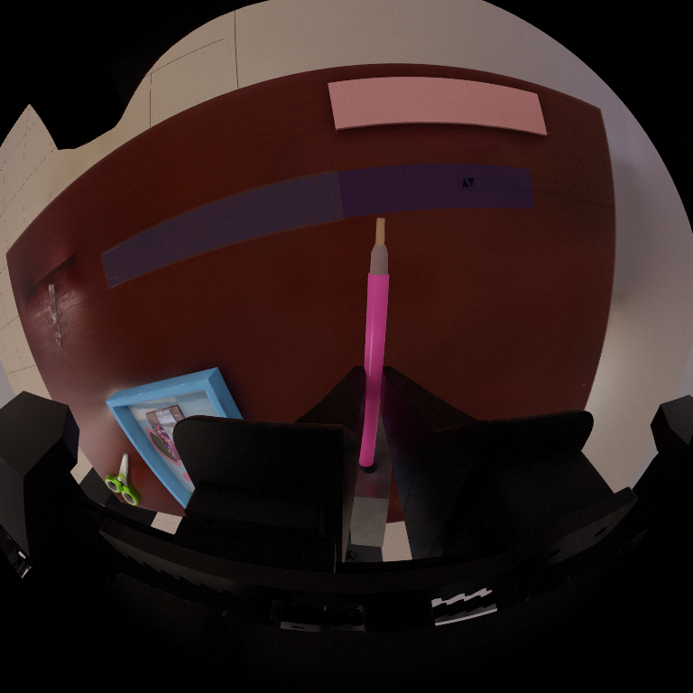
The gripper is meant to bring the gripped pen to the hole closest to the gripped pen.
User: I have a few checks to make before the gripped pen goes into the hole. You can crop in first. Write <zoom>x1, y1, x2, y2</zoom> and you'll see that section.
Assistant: <zoom>320, 400, 420, 500</zoom>
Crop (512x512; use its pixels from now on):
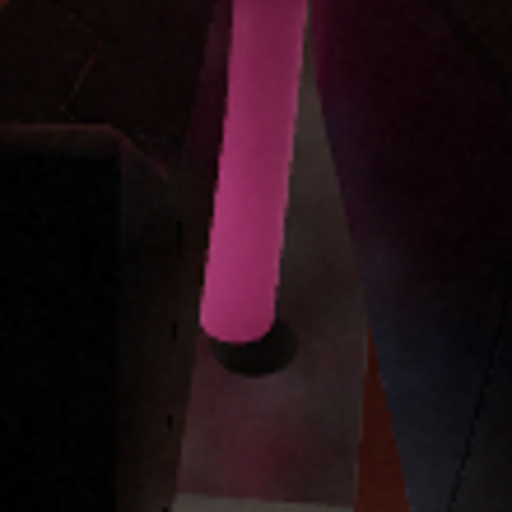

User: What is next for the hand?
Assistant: Tilt the gripped pen's back end 3° left, pivoting on its leading end. Shift the gripped pen 1.9 mm right and 2.0 mm towards the camera. Then push it straight in.

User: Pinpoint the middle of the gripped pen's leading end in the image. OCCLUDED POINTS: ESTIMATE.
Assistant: (235, 315)

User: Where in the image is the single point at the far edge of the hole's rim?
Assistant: (255, 313)

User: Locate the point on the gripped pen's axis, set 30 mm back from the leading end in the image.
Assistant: (256, 76)

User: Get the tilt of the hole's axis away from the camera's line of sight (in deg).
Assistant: 41°

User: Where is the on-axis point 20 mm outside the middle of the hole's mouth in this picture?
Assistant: (257, 196)

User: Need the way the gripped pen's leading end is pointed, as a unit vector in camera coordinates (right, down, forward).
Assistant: [-0.02, 0.91, 0.41]

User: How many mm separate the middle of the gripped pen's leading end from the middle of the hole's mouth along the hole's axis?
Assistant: 2.1 mm

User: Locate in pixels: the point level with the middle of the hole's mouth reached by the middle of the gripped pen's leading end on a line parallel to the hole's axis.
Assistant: (235, 329)
